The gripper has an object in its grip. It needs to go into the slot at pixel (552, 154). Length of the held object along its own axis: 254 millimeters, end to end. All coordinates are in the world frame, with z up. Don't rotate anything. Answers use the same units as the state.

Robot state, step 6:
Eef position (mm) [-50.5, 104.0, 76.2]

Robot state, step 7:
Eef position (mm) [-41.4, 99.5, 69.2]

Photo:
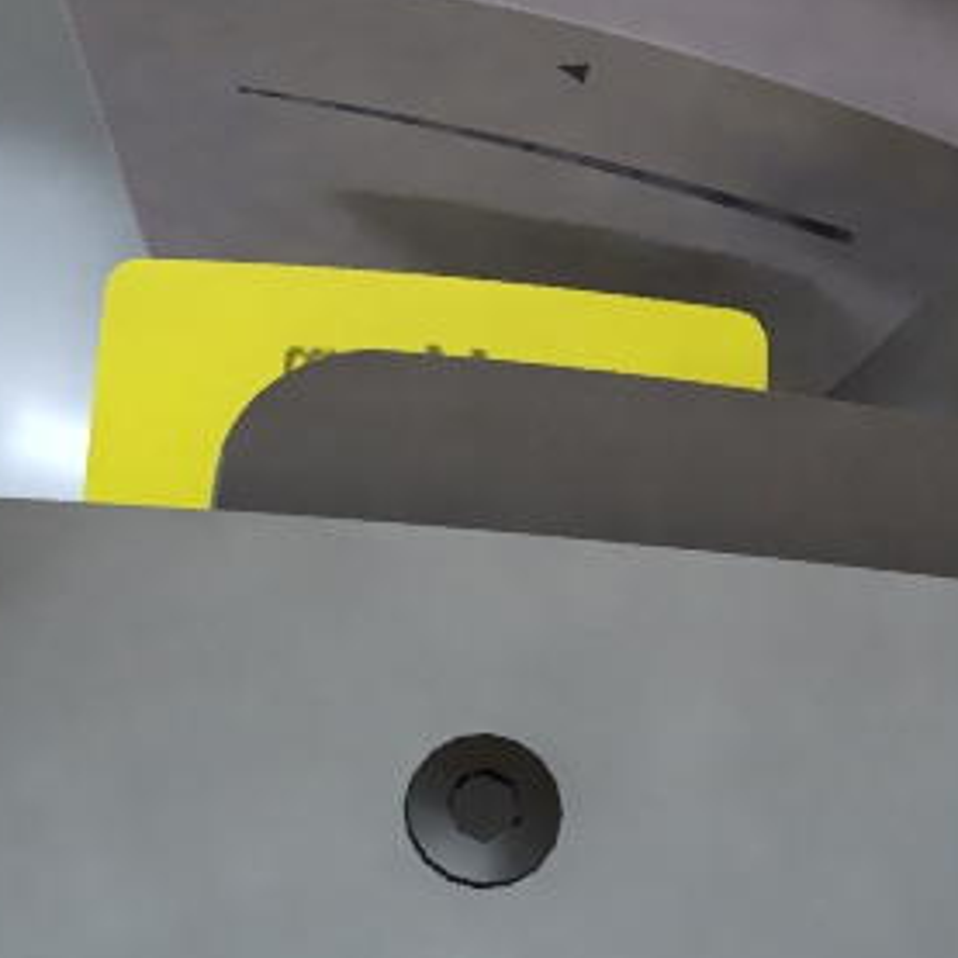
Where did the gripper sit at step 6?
[-50.5, 104.0, 76.2]
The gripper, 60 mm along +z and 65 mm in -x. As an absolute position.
[-106.4, 99.5, 129.2]
